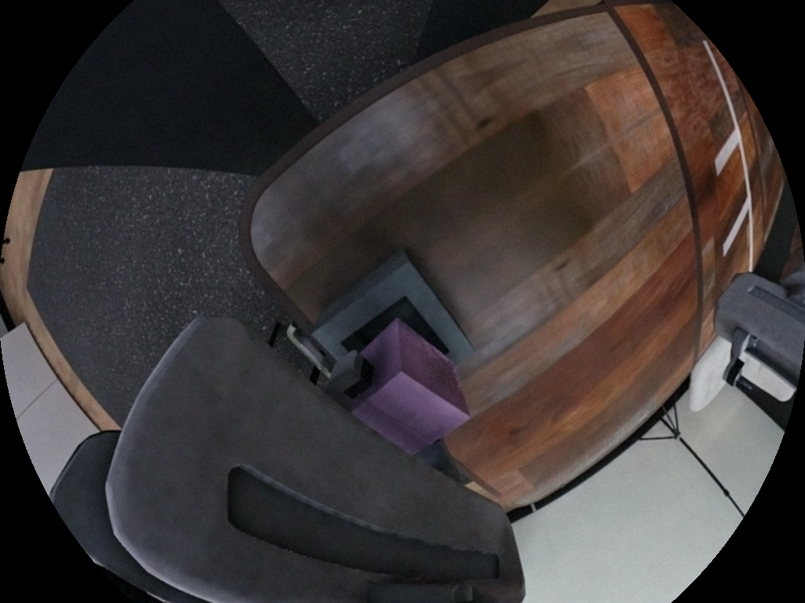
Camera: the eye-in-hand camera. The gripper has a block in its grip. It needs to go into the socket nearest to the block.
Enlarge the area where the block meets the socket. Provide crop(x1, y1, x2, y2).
crop(300, 220, 530, 450)
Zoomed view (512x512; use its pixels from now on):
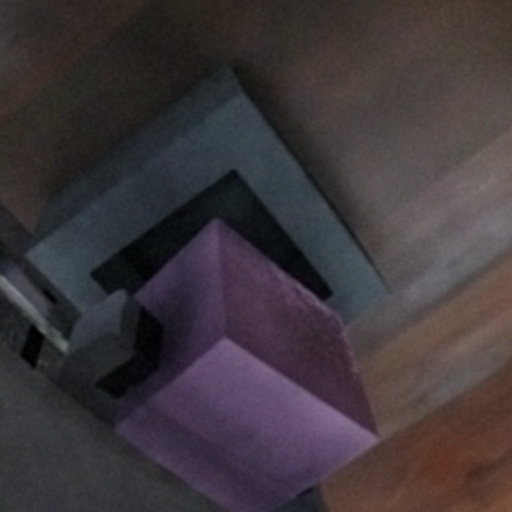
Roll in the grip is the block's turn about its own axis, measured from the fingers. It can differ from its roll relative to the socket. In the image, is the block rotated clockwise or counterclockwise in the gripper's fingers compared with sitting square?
counterclockwise
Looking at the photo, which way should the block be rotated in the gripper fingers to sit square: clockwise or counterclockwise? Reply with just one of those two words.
clockwise
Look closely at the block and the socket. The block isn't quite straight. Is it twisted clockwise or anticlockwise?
anticlockwise
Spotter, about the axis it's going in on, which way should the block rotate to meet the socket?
Clockwise
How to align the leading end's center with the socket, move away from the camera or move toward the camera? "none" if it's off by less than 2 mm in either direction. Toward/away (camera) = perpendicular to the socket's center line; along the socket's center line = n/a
toward
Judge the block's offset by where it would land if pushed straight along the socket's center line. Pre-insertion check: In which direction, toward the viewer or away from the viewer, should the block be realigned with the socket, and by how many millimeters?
Toward the viewer, 9.9 mm
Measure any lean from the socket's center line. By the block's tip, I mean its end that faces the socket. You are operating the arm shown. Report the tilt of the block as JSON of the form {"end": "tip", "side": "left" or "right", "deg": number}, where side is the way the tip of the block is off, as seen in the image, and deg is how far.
{"end": "tip", "side": "right", "deg": 3}
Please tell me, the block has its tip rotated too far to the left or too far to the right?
Too far to the right.
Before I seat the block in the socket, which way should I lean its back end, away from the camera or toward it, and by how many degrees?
Toward the camera, by 3 degrees.
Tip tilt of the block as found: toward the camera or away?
As found, the tip is tilted 3° toward the camera.
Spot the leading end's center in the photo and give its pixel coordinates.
(220, 322)
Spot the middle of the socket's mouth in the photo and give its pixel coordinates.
(214, 285)
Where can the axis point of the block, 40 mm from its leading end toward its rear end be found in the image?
(226, 425)
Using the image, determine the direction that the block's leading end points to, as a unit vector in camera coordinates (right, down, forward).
[-0.05, -0.42, 0.91]
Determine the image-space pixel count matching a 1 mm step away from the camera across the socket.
3.0
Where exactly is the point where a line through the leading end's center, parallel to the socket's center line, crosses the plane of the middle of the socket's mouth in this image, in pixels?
(218, 314)
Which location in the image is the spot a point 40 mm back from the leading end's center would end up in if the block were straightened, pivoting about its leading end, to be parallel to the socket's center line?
(234, 417)
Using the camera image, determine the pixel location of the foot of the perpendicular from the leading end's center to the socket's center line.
(215, 293)
